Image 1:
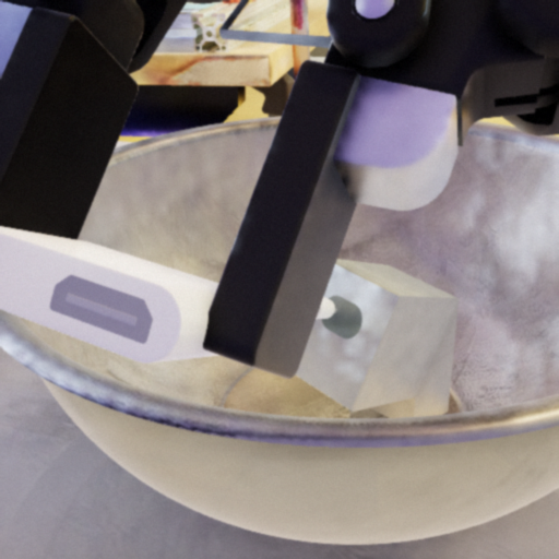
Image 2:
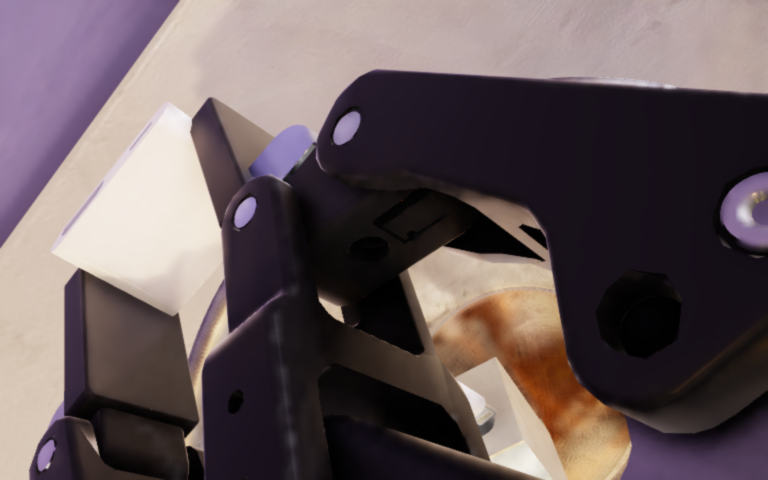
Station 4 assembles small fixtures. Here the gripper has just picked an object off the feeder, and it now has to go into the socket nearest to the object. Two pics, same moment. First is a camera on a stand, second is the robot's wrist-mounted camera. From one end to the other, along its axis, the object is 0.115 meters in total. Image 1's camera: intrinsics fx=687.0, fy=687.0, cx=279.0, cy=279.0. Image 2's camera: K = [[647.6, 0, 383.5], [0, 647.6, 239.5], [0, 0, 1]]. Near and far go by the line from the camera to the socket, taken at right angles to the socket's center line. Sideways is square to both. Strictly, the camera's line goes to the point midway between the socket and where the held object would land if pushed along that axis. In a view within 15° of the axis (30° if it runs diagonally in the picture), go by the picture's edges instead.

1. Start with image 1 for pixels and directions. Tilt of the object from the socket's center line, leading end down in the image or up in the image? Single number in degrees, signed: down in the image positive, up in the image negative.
1

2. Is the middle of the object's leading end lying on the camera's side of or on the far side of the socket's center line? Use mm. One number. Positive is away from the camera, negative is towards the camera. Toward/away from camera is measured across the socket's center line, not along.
4.1

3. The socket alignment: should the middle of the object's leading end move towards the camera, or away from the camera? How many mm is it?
Towards, 4.1 mm

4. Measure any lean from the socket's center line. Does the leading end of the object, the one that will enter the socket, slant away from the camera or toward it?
away
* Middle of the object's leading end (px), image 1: (327, 306)
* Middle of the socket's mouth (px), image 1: (341, 317)
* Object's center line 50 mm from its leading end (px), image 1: (258, 300)
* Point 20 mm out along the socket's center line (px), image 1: (299, 317)
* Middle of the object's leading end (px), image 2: (488, 418)
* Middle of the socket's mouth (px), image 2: (473, 425)
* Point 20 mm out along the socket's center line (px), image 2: (438, 379)
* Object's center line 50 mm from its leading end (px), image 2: (357, 336)
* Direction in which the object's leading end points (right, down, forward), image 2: [0.70, 0.52, 0.49]
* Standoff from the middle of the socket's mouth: 0.6 mm
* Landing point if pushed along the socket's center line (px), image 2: (489, 419)
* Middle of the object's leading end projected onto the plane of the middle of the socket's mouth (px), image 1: (328, 306)

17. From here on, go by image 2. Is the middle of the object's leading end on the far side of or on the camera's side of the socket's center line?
Camera's side

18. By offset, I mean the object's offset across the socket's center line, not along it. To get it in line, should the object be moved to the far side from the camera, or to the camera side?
To the far side from the camera, 2.3 mm.

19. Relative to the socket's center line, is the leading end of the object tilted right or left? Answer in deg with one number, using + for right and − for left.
15
